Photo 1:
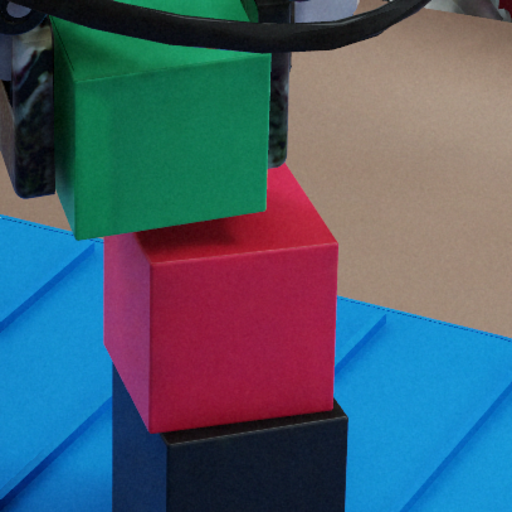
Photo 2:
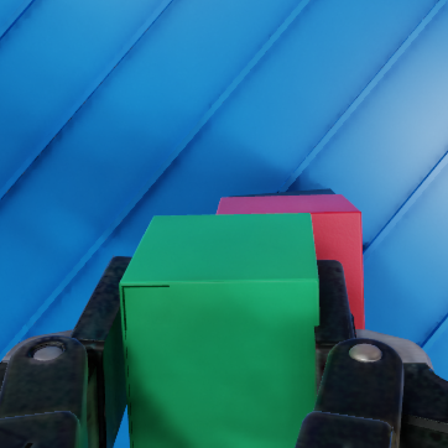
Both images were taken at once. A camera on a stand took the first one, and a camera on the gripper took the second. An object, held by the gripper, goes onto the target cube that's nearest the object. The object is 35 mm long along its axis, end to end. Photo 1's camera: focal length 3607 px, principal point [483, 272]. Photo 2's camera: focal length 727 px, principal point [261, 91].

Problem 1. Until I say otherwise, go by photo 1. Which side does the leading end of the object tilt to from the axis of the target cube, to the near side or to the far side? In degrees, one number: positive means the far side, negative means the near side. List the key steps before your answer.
Leading end at [146, 168]
20 mm back along its center line: [147, 79]
If it were straight, that would be at [147, 68]
The difference has a component of 9.3 px to the near side
At about 2.34 px/mm, that's 9.3 / 2.34 = 4.0 mm
Its rear end leans asin(4.0 / 20) = 12° that way, so its leading end points to the far side
Answer: 12

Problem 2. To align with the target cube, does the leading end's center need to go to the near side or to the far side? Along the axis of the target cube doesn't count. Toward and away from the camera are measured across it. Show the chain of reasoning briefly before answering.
Photo 1: leading end at [146, 168], target cube at [219, 210]
Photo 2: leading end at [234, 287], target cube at [290, 287]
Let g be the gap along the axis, d the offset away from photo 1's camera, and s the offset to the right in photo 1
s ≈ -13.4 mm
In photo 1 it looks 7.2 mm out along the axis: 0.89 g + 0.45 d + 0.01 s = 7.2
In photo 2 it looks -2.9 mm out along the axis: 0.24 g - 0.86 d + 0.46 s = -2.9
Solving: g = 8.9 mm, d = -1.3 mm
Answer: Far side
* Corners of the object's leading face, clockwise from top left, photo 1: [29, 126], [214, 98], [266, 212], [75, 242]
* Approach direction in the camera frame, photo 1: [-0.05, 0.89, 0.46]
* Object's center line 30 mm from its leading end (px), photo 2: [224, 358]
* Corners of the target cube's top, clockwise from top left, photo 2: [214, 214], [362, 210], [366, 359], [218, 364]
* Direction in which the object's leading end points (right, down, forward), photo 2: [0.03, -0.17, 0.99]
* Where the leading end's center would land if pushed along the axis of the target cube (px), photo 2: [235, 278]
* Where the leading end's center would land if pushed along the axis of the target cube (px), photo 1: [146, 212]
